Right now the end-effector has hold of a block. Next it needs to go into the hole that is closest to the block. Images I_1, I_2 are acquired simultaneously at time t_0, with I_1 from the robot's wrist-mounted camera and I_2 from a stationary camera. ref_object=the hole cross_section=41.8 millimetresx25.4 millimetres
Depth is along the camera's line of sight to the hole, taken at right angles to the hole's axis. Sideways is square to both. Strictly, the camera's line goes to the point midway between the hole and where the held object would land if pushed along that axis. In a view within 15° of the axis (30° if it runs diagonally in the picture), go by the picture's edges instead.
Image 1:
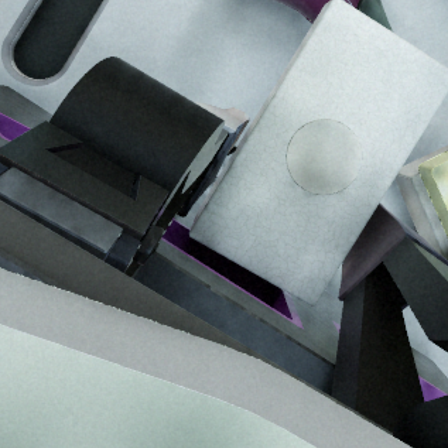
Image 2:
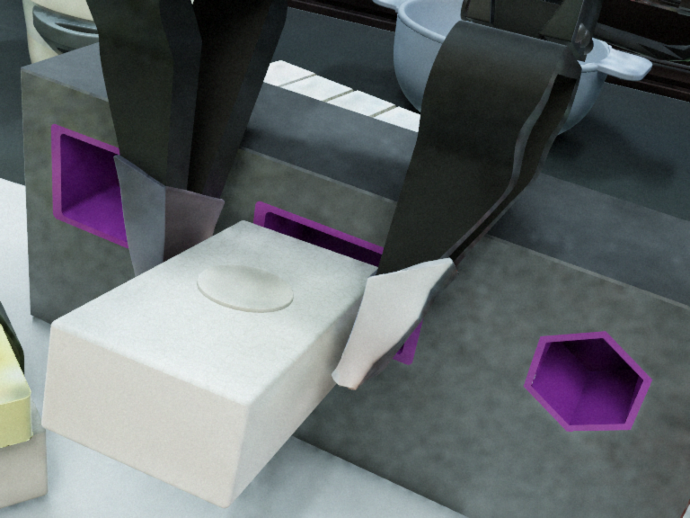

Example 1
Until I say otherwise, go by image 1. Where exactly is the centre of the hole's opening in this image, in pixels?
(224, 263)
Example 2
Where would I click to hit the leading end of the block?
(252, 256)
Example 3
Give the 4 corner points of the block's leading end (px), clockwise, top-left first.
(198, 209), (308, 272), (314, 309), (186, 236)
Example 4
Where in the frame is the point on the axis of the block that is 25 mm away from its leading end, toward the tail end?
(300, 180)
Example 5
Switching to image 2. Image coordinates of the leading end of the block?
(304, 284)
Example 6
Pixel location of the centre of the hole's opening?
(333, 283)
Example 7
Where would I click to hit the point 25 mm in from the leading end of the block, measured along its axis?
(259, 320)
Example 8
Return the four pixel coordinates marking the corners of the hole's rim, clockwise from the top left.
(266, 210), (422, 269), (401, 355), (255, 295)
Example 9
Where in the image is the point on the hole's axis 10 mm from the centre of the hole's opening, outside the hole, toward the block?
(315, 301)
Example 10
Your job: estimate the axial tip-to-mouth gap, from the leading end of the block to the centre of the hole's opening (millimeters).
5.8
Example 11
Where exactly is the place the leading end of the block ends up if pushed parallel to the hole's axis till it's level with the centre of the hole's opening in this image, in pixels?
(315, 274)
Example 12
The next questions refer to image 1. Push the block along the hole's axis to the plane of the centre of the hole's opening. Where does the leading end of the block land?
(240, 274)
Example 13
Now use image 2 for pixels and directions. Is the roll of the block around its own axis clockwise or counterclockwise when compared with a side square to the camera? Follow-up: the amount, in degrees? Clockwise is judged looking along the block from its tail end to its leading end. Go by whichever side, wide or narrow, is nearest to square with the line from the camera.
36 degrees counterclockwise
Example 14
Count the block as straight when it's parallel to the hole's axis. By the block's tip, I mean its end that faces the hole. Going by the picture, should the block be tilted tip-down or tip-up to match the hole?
tip-up
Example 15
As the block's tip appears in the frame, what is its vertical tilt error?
Tip tilted down
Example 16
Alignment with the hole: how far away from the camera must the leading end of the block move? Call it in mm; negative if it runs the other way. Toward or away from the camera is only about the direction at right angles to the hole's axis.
-2.2
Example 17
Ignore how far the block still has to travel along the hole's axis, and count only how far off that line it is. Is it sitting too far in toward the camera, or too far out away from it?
Too far out away from it
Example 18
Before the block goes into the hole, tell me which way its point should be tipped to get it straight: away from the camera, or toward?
Toward
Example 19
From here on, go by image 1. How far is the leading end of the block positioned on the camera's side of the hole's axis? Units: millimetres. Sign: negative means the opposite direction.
-0.4
